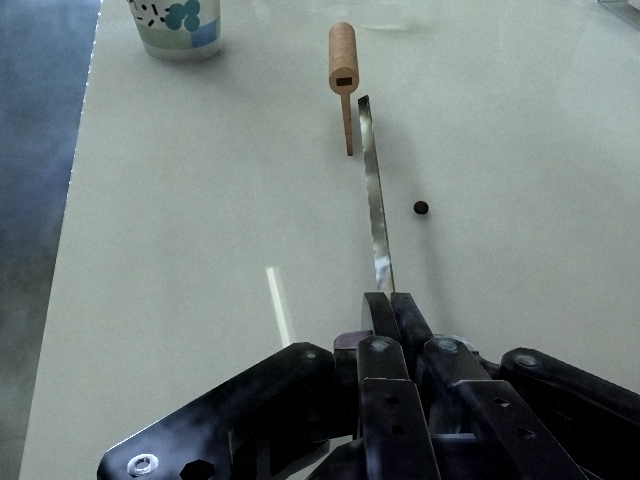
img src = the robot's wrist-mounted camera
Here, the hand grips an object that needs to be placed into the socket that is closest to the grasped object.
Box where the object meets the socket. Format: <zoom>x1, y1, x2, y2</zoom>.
<zoom>320, 40, 420, 140</zoom>
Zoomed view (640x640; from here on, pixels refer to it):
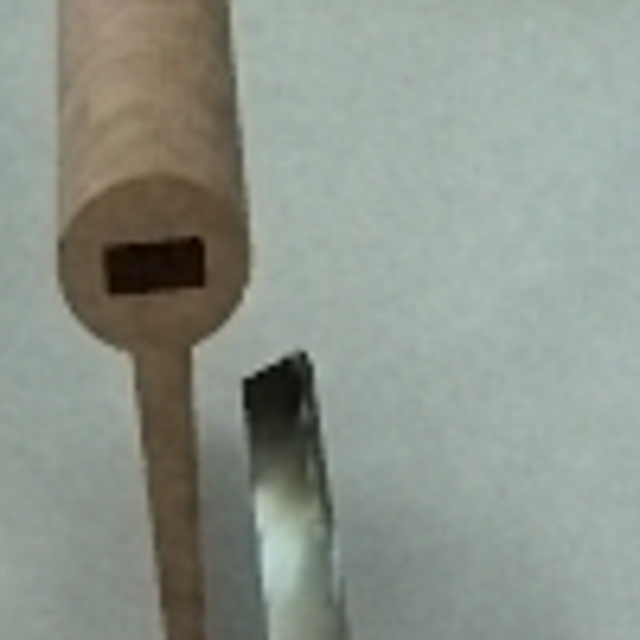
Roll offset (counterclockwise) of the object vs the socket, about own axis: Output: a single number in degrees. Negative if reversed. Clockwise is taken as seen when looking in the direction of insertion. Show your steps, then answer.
Across its leading end, its midline runs from (246, 390) to (307, 356)
Matched to the socket, that would run from (241, 377) to (312, 369)
So it's rolled about 26° counterclockwise
Answer: 26
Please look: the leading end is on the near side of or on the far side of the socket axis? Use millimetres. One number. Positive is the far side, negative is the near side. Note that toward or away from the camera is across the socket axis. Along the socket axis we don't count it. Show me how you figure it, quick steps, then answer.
Leading end at (276, 373), socket at (154, 267)
Gap along the axis ≈ 7.3 mm
Pushed straight in, it lands at (272, 330)
Its miss has a component of 74.8 px to the far side
Scale that way ≈ 10.66 px/mm
Offset = 74.8 / 10.66 = 7.0 mm
Answer: 7.0
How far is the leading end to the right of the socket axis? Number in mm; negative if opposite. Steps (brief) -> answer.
Leading end at (276, 373), socket at (154, 267)
Gap along the axis ≈ 7.3 mm
Pushed straight in, it lands at (272, 330)
Its miss has a component of 113.1 px right
Scale that way ≈ 11.63 px/mm
Offset = 113.1 / 11.63 = 9.7 mm
Answer: 9.7
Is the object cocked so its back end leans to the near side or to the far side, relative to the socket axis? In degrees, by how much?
0°
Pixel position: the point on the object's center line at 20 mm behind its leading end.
(292, 501)
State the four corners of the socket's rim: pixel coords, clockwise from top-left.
(101, 246), (203, 236), (207, 287), (106, 297)
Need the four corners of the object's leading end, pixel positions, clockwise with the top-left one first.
(240, 381), (302, 347), (313, 365), (251, 399)
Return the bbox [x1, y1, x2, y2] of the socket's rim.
[101, 236, 207, 297]
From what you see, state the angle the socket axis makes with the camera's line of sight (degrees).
28
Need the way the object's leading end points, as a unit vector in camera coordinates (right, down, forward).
[0.00, -0.72, 0.69]
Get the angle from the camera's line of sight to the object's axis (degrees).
30
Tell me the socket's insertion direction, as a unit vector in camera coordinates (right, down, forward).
[0.01, -0.72, 0.69]
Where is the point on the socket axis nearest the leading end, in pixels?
(156, 309)
